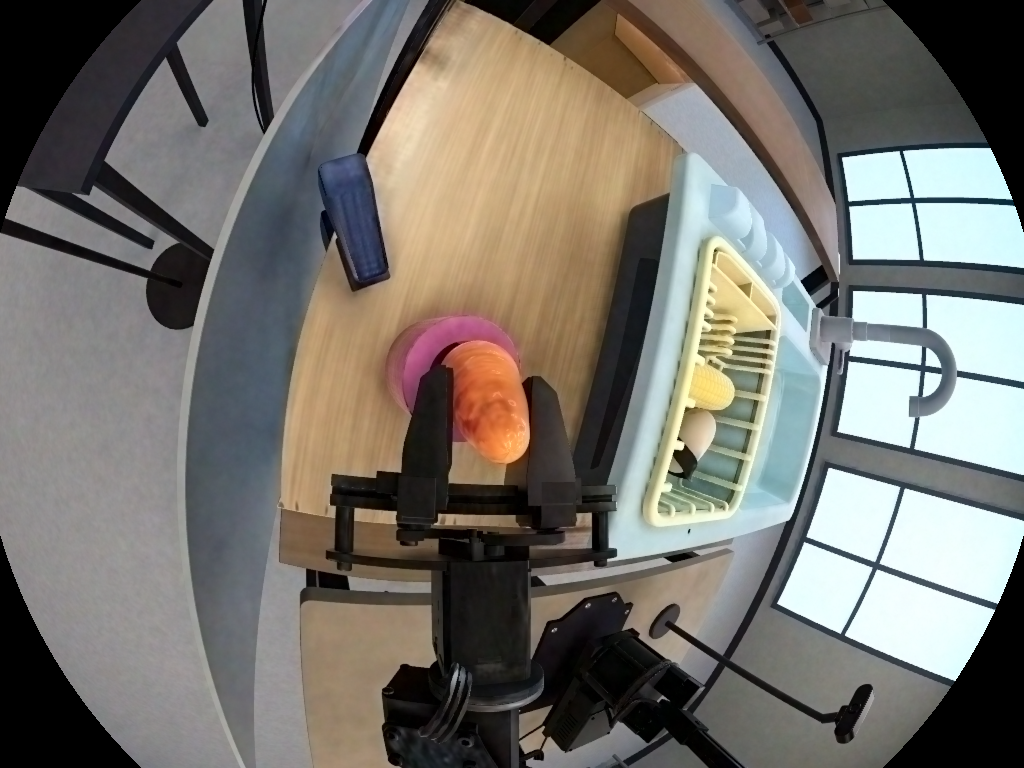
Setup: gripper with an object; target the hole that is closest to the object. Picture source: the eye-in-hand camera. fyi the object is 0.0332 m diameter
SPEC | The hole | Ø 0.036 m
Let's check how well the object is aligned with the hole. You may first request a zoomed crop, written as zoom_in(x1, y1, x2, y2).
zoom_in(310, 220, 620, 530)
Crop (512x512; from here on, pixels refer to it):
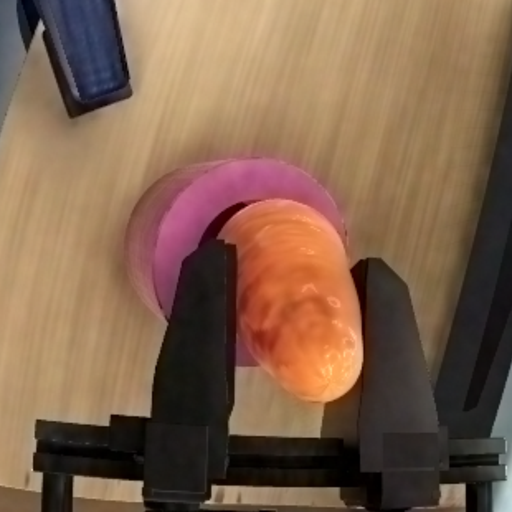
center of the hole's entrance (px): (257, 264)
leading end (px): (273, 258)
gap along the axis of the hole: 17.1 mm
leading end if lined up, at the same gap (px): (281, 272)
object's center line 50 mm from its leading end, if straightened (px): (381, 290)
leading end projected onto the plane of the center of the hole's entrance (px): (250, 251)

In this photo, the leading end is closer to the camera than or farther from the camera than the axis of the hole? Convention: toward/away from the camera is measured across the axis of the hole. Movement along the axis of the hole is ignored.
closer

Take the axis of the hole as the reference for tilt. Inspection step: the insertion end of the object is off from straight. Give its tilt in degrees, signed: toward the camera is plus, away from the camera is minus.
-8.1°
